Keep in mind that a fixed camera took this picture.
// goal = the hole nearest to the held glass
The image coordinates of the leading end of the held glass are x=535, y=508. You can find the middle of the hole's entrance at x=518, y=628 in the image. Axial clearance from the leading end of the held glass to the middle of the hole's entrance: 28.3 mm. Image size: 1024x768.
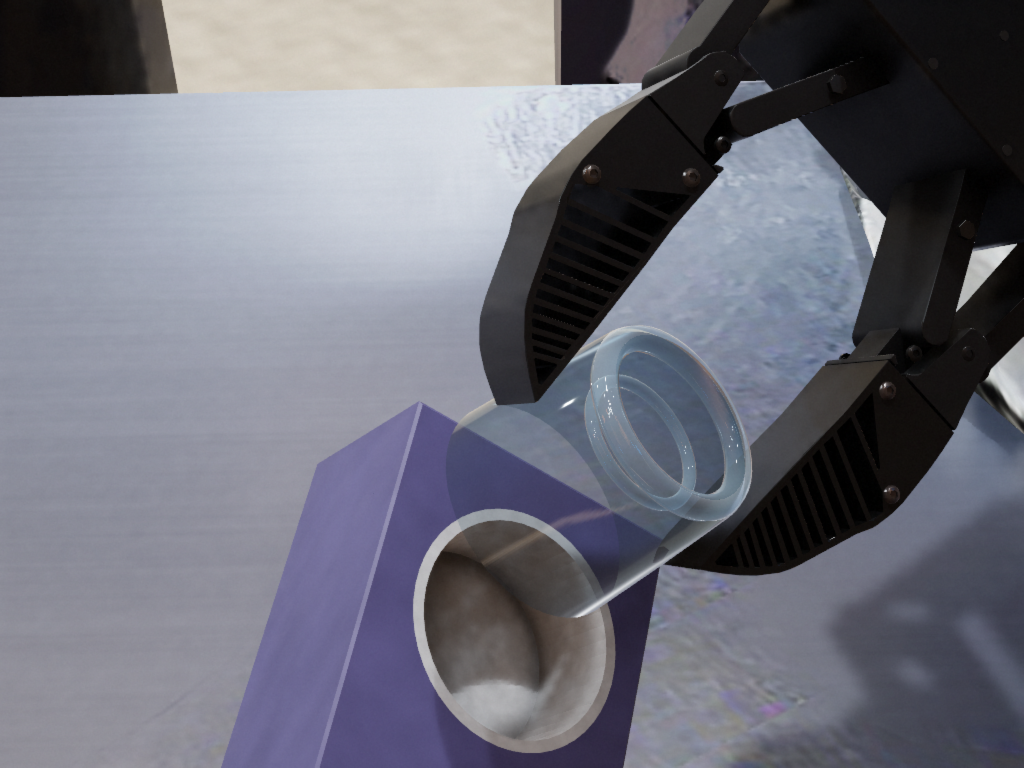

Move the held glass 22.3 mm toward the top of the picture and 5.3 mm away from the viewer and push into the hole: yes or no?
No. That move goes the wrong way. Swing the held glass's back end 6° toward the bottom of the picture and 11° toward the viewer, pivoting on its leading end. Move the held glass 22.3 mm toward the bottom of the picture and 5.3 mm away from the viewer. Then push it straight in.
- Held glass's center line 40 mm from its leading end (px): x=668, y=423
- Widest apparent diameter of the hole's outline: 226 px
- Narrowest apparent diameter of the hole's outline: 174 px
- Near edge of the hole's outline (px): x=435, y=667
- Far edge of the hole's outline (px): x=593, y=592
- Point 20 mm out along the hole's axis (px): x=571, y=606
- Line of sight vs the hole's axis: 39°
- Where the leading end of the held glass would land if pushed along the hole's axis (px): x=461, y=544
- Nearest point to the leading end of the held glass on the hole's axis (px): x=594, y=597
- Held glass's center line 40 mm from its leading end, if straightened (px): x=655, y=450
